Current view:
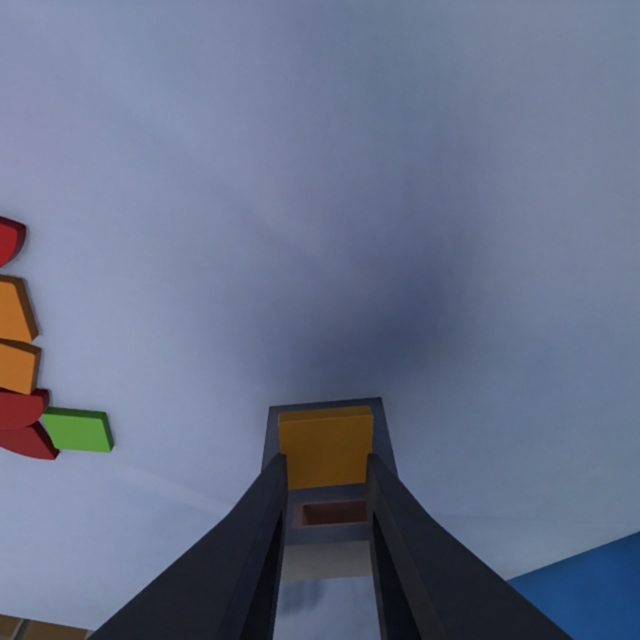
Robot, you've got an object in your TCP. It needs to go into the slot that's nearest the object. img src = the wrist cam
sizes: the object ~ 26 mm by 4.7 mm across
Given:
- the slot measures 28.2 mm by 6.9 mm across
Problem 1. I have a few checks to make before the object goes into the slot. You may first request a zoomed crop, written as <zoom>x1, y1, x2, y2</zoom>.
<zoom>220, 340, 430, 550</zoom>
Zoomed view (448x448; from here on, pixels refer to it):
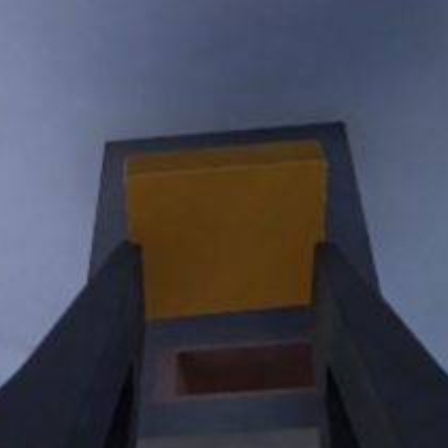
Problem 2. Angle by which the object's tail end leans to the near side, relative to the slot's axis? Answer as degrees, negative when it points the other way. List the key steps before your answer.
Leading end at (227, 298)
20 mm back along its center line: (225, 192)
If it were straight, that would be at (213, 213)
The difference has a component of 20.5 px to the far side
At about 6.45 px/mm, that's 20.5 / 6.45 = 3.2 mm
Its tail end leans asin(3.2 / 20) = 9° that way, so its leading end points to the near side
Answer: -9
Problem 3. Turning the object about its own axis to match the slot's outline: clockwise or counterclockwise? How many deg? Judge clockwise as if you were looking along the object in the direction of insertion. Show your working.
Across its leading end, its midline runs from (137, 307) to (316, 290)
Matched to the slot, that would run from (137, 300) to (317, 296)
So it's rolled about 5° counterclockwise
Answer: clockwise, 5°
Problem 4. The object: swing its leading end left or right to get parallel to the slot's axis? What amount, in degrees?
right, 6°
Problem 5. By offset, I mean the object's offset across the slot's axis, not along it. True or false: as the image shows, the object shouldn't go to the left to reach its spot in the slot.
True
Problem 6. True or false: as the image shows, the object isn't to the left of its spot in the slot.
False
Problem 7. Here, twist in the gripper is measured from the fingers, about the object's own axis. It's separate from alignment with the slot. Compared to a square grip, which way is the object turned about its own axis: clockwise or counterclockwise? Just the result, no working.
counterclockwise
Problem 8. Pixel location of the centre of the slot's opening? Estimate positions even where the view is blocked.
(262, 367)
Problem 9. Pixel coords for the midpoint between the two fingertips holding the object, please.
(228, 276)
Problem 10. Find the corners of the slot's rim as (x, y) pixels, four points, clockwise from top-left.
(176, 352), (347, 339), (354, 383), (175, 396)
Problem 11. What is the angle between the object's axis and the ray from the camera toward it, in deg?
40°
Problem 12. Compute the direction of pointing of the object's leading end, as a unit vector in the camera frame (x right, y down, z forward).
[0.02, 0.90, 0.43]
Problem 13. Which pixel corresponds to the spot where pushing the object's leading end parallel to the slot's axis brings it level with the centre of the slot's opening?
(240, 371)
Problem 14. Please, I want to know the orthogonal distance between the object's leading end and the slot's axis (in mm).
3.7 mm
